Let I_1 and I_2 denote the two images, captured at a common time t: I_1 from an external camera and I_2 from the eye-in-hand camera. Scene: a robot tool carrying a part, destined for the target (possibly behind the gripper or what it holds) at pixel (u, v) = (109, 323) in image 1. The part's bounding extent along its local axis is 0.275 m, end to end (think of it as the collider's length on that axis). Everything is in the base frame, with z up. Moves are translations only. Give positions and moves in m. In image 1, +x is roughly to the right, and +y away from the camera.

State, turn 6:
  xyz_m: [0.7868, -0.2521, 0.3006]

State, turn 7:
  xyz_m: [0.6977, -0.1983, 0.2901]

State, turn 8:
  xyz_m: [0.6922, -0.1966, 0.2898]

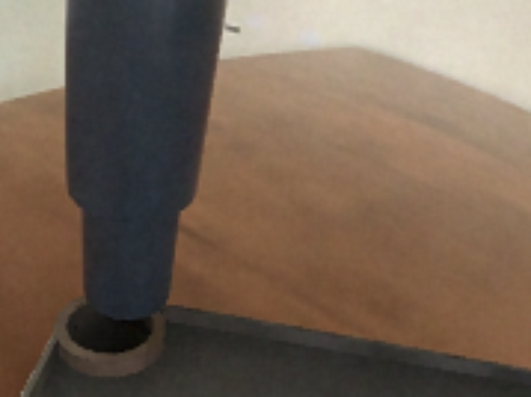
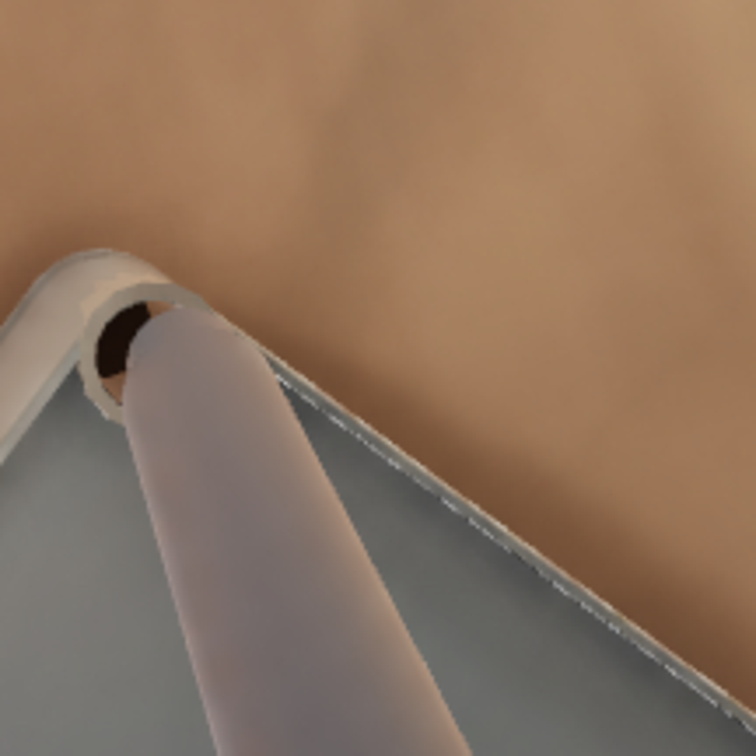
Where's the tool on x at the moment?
0.6922
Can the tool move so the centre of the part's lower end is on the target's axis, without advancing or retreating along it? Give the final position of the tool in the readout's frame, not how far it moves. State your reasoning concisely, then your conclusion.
Now at [0.6922, -0.1966, 0.2898]
Move by [-0.0024, -0.0009, 0.0000]
x: 0.6922 - 0.0024 = 0.6898
y: -0.1966 - 0.0009 = -0.1975
z: 0.2898 + 0.0000 = 0.2898
Answer: [0.6898, -0.1975, 0.2898]
